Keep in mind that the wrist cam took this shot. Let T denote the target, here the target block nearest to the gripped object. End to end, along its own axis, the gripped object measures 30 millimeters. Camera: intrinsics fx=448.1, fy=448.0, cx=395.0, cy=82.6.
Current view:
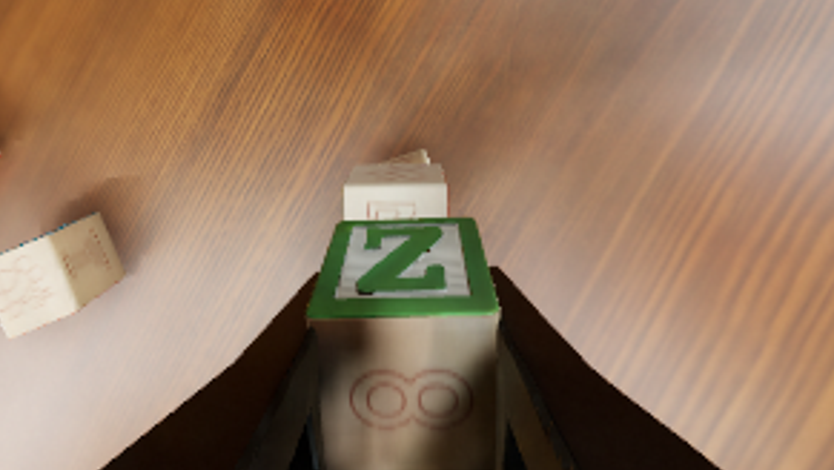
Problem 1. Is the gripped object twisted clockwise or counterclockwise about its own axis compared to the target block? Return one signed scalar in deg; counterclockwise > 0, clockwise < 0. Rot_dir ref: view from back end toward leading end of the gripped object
+2

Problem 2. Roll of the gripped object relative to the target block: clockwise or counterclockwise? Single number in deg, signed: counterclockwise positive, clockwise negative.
+2

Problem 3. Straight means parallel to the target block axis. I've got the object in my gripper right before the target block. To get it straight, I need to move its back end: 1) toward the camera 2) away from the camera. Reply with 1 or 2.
1

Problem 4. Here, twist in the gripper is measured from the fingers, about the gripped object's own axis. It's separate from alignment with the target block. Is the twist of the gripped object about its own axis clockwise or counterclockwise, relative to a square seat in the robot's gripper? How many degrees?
2 deg counterclockwise
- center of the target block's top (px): (395, 235)
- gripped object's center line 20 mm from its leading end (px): (407, 348)
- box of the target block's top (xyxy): [341, 183, 450, 285]
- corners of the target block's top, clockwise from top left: (341, 185), (448, 183), (450, 285), (344, 285)
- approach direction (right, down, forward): [0.03, -0.03, 1.00]
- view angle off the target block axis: 20 deg
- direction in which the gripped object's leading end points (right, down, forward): [0.04, -0.19, 0.98]
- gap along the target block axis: 29.4 mm
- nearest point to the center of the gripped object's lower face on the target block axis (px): (392, 282)
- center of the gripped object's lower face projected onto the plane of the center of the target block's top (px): (408, 232)
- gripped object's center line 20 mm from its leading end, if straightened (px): (409, 330)
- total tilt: 10 deg
